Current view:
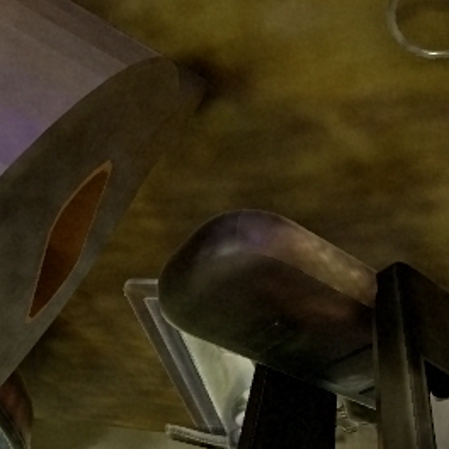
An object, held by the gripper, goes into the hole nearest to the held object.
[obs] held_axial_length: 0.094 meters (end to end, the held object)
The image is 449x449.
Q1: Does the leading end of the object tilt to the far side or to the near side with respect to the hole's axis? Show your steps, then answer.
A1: If it were straight, the object would be seen about 91° from end-on
It's seen about 104° from end-on
Its back end leans 104 - 91 = 13° to the far side, so its leading end points to the near side
Final answer: Near side

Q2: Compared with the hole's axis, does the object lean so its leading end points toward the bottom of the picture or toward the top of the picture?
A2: Down

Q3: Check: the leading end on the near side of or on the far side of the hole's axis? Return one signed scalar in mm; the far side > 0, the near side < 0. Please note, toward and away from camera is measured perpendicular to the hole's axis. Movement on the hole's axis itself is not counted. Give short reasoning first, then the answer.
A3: Leading end at (178, 252), hole at (67, 247)
Gap along the axis ≈ 18.9 mm
Pushed straight in, it lands at (84, 204)
Its miss has a component of 10.6 px to the near side
Scale that way ≈ 1.24 px/mm
Offset = 10.6 / 1.24 = 8.5 mm
Final answer: -8.5

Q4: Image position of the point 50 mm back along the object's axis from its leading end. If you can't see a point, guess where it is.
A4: (365, 342)

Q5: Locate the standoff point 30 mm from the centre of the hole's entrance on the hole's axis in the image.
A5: (204, 315)

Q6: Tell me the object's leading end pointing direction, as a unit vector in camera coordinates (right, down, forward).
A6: [-0.78, -0.52, -0.35]

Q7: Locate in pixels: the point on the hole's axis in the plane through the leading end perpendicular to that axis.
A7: (155, 291)

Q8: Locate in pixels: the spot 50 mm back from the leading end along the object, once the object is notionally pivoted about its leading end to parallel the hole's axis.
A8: (396, 365)
